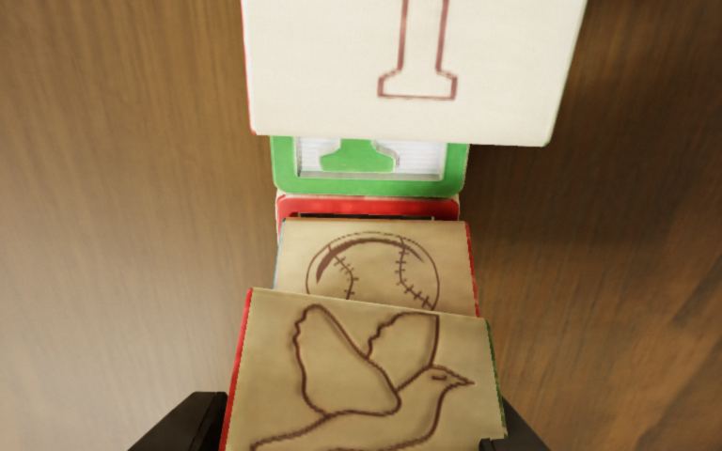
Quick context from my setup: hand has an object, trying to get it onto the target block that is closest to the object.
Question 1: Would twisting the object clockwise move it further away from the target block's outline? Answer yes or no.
Yes

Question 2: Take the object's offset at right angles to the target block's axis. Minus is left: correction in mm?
2.2 mm

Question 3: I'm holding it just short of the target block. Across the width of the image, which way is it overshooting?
To the left.

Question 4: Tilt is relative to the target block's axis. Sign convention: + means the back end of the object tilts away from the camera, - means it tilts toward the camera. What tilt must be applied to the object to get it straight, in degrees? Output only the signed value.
+5

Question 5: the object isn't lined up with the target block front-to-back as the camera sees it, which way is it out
back, away from the camera

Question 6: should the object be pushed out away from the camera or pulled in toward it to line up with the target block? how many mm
pulled in toward the camera, 19.6 mm

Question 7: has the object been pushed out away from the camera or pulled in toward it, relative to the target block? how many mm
pushed out away from the camera, 19.6 mm
